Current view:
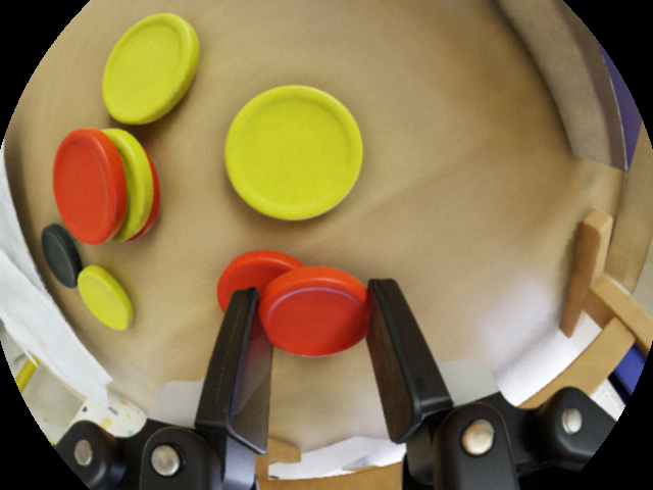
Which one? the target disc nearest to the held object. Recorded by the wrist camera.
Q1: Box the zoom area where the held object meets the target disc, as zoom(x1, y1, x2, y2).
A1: zoom(120, 140, 440, 460)
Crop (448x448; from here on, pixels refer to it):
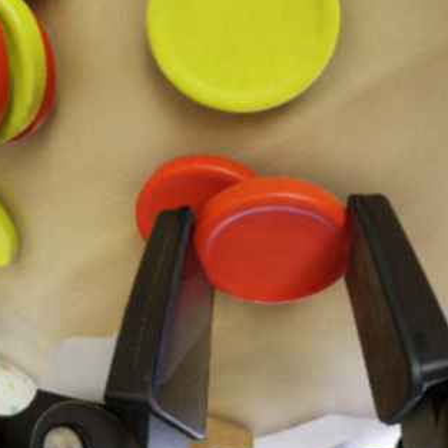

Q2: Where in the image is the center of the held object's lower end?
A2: [273, 239]

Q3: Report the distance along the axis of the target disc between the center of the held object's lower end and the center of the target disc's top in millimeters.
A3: 3.1 mm

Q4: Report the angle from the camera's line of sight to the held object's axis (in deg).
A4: 46°

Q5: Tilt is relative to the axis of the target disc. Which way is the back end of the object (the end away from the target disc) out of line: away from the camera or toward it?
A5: Away from the camera

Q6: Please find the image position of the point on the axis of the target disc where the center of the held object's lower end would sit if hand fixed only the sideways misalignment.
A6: [202, 240]

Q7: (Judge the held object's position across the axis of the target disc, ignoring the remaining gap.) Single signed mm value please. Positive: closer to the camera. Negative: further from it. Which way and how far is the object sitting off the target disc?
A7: 2.3

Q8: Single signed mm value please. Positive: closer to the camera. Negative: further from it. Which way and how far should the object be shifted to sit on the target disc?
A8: -2.3

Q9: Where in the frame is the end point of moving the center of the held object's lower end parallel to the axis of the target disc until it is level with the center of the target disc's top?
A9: [273, 229]

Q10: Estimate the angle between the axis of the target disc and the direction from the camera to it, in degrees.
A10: 42°

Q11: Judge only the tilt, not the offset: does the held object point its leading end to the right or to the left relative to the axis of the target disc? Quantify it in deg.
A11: 0°

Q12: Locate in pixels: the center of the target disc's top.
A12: [204, 230]

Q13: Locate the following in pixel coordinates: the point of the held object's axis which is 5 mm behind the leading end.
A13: [274, 257]

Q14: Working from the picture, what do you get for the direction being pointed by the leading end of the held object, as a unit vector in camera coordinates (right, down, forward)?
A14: [-0.07, -0.49, 0.87]

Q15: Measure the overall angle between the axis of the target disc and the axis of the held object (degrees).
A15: 3°
